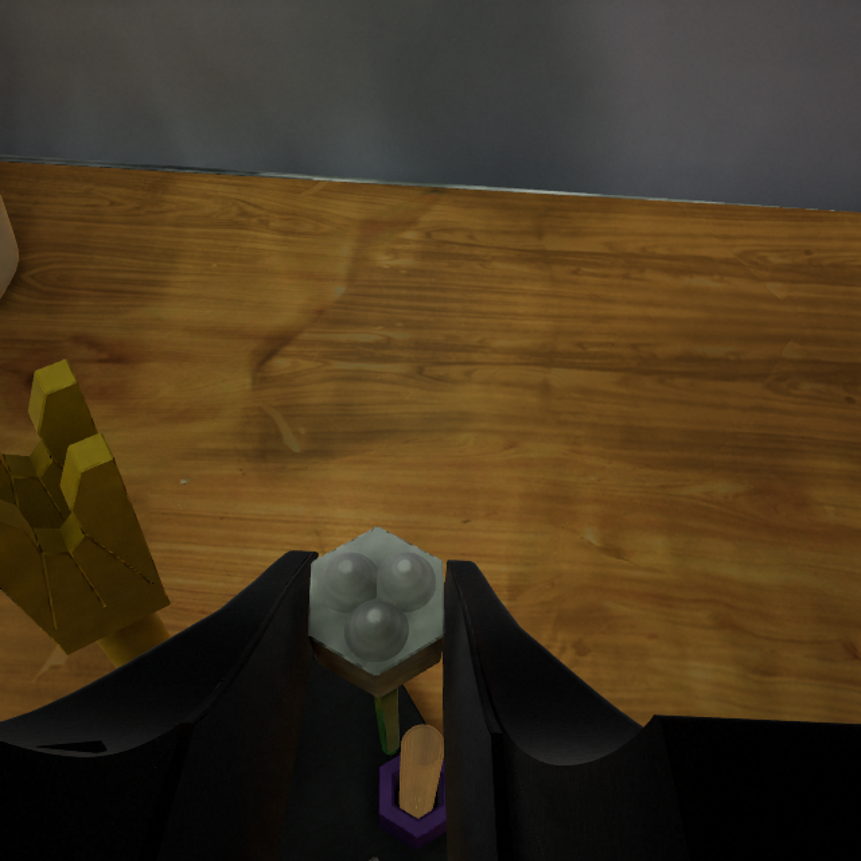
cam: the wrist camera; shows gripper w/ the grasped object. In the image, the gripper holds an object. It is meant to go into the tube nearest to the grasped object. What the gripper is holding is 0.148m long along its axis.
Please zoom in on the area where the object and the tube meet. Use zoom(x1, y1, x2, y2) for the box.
zoom(290, 690, 440, 840)
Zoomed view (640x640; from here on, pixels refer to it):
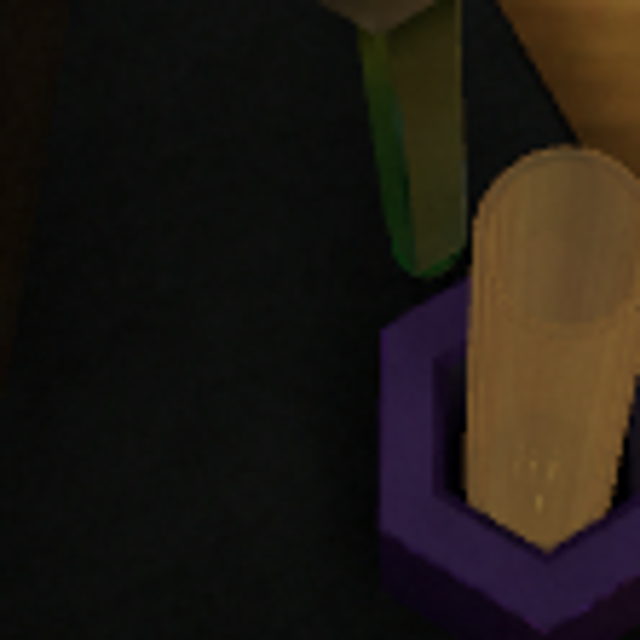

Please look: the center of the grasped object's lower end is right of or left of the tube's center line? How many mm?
left, 9.3 mm

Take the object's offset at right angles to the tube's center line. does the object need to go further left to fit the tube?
no

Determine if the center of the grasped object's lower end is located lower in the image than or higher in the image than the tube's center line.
lower

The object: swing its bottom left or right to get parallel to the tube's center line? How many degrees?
left, 1 degree

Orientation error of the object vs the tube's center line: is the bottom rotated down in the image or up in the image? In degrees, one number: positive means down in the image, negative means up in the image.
-6

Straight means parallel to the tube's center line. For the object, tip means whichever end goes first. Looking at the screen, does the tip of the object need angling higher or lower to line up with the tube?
Lower

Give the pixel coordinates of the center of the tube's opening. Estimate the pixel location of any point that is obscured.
(567, 241)

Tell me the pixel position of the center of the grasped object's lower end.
(427, 245)

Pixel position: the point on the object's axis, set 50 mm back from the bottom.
(414, 107)

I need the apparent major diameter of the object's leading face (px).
69 px

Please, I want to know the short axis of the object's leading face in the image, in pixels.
65 px

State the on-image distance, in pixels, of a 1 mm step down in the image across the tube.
15.5

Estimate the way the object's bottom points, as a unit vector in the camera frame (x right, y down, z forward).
[-0.03, 0.47, 0.88]

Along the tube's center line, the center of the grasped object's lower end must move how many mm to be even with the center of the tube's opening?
Can't tell exactly when looking along the axis: probably 0 to 21 mm. A side view would help.

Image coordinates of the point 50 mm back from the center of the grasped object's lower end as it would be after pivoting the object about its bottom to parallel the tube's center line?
(429, 2)

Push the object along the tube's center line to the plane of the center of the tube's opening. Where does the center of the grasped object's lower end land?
(427, 251)
